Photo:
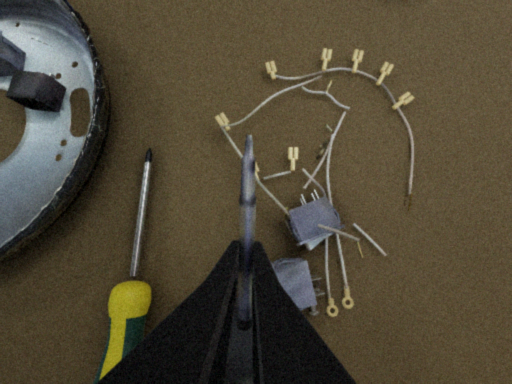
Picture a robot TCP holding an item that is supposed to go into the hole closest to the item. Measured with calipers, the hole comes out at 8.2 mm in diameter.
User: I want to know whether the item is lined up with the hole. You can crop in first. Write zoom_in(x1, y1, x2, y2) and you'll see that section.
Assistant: zoom_in(210, 260, 310, 360)
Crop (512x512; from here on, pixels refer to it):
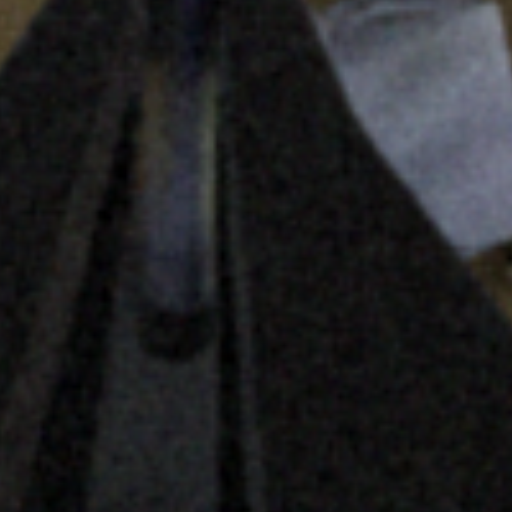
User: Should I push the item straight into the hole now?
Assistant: Not yet. Swing the item's rear end 6 degrees to the left, pivoting on its leading end. Move the item 0.8 mm to the left and 2.6 mm toward the viewer. Then slide it straight in.
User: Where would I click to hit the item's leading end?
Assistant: [179, 286]
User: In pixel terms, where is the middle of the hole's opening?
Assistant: [176, 324]
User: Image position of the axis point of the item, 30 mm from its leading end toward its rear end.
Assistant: [184, 59]
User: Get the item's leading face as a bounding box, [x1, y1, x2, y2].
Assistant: [144, 256, 213, 317]
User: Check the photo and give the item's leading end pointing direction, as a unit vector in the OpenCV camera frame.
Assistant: [-0.03, 0.91, 0.41]
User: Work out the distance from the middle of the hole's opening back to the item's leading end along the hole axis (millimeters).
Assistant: 2.0 mm
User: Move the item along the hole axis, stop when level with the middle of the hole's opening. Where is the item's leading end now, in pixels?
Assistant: [180, 300]
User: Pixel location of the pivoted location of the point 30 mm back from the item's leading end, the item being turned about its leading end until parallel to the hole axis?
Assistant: [150, 55]
